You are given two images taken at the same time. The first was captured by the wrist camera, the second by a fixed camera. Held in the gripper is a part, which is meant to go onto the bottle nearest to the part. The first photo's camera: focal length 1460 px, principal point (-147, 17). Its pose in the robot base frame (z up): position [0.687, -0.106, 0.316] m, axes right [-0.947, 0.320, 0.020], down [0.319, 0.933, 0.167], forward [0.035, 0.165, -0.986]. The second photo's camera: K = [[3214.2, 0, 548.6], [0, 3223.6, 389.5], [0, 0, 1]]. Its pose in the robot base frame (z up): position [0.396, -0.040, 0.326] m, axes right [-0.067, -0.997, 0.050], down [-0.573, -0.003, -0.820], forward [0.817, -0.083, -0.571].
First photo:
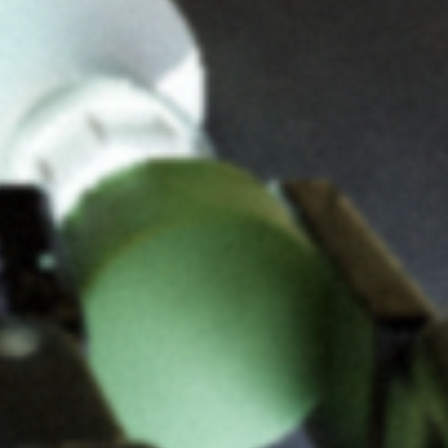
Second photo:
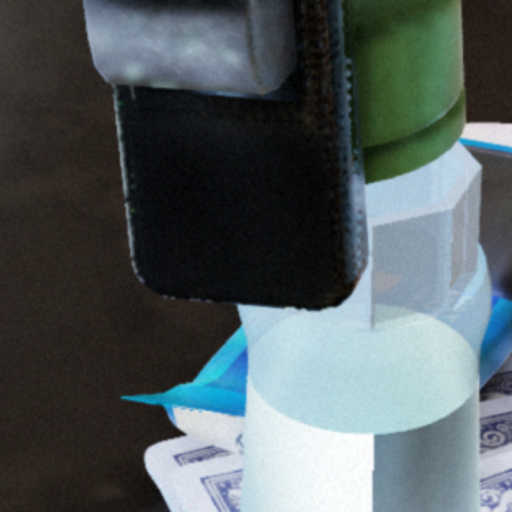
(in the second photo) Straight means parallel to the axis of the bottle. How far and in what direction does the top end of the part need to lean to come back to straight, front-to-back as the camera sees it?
3.6° toward the camera

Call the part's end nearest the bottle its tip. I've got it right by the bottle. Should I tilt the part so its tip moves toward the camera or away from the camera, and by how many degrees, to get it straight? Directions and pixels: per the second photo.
Tip away from the camera, 3.6°

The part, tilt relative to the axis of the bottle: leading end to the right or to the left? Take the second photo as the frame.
right

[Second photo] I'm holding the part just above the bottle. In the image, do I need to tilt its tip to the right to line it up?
No

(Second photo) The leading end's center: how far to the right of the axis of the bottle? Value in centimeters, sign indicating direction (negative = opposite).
-0.4

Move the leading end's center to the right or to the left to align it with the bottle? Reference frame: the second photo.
right

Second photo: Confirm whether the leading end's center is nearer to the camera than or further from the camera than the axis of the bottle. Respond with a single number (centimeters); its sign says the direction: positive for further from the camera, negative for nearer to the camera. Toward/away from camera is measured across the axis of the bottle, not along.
-0.2
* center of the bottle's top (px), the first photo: (137, 226)
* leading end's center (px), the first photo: (172, 274)
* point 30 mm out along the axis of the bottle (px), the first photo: (207, 328)
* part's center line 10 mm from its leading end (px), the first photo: (191, 315)
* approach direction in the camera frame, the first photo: [-0.02, -0.17, 0.99]
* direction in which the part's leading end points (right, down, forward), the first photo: [0.02, -0.25, 0.97]
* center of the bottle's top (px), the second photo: (368, 166)
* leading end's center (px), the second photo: (325, 124)
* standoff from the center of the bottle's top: 0.6 cm
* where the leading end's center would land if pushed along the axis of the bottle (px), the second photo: (325, 173)
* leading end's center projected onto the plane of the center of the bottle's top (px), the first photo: (160, 257)

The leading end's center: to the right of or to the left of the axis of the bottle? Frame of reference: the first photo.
right

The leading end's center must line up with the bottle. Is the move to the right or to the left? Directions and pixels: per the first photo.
left
